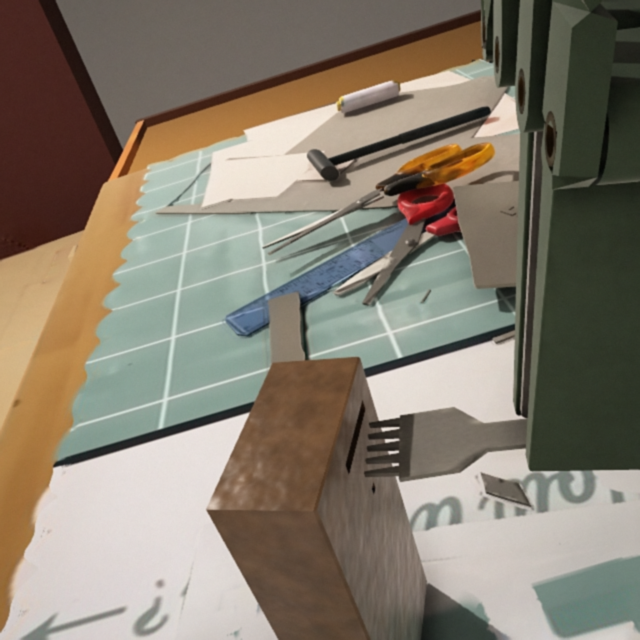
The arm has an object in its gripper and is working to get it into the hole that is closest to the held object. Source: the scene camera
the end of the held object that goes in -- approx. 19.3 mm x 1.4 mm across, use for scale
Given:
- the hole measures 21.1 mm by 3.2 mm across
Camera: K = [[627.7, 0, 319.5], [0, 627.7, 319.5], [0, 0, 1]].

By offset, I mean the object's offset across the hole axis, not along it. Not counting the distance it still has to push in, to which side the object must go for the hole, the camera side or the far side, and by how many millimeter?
To the camera side, 2 mm.
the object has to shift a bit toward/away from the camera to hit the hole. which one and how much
toward, 2 mm
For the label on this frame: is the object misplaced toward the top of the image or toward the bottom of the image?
Bottom
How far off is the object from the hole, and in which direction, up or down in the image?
3 mm down
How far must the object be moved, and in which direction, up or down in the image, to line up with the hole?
3 mm up
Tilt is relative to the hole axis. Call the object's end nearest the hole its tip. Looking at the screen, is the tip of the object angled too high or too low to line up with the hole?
Too low
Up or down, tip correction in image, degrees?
Up 5°
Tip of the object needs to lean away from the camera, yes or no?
Yes
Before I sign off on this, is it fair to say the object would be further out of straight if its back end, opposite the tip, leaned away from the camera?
Yes
